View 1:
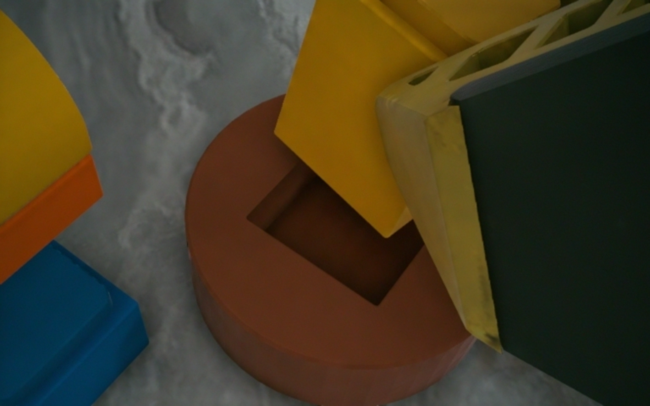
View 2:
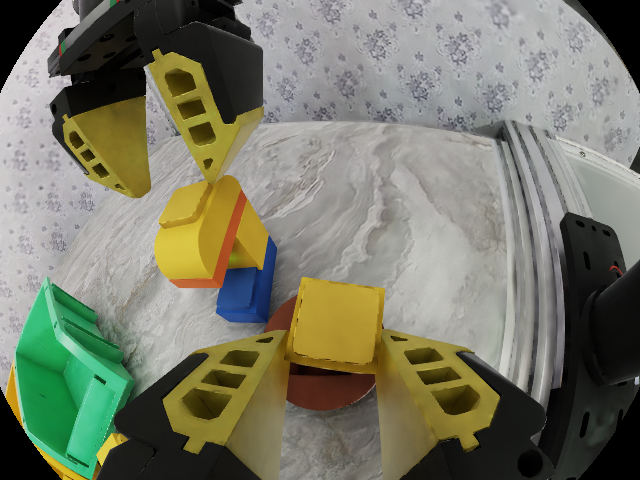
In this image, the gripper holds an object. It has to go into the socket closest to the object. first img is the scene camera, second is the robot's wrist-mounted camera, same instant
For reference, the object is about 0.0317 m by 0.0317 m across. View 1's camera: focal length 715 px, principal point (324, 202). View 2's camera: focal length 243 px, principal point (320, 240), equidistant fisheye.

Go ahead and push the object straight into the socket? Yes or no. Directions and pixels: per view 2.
No. Swing the object's back end 10° left and 6° up in the image, pivoting on its leading end. Turn it 10° counterclockwise, as seen from its back end. Shift the object 9.3 mm left and 1.4 mm down in the image. Then push it straight in.

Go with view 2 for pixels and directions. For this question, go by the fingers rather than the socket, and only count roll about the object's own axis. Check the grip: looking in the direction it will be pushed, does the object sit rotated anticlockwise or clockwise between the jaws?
It sits rotated clockwise between the jaws.

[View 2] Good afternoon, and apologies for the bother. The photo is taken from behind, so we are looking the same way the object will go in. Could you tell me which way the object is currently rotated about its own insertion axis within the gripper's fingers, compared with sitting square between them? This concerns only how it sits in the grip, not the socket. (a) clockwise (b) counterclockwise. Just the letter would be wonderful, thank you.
a
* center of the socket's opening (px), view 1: (354, 207)
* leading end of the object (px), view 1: (378, 151)
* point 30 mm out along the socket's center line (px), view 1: (375, 113)
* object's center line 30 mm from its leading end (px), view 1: (433, 39)
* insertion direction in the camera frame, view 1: [-0.09, 0.56, 0.83]
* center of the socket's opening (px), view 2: (320, 345)
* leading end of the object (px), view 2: (334, 338)
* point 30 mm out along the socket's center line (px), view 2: (305, 331)
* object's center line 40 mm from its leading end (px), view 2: (337, 323)
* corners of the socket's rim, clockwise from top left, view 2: (293, 318), (350, 315), (351, 374), (289, 374)
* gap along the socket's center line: 8.7 mm
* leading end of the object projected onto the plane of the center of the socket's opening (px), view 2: (337, 342)
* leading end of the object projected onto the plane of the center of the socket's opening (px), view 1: (372, 176)

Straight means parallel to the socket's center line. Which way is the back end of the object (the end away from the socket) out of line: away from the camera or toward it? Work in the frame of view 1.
Away from the camera

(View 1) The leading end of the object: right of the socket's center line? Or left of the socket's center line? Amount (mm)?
right, 2.2 mm

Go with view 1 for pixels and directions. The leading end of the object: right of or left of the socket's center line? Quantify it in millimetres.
right, 2.2 mm

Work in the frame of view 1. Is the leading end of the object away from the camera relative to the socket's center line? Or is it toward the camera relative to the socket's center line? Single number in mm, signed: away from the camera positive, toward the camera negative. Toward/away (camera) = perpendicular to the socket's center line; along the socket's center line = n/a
9.1
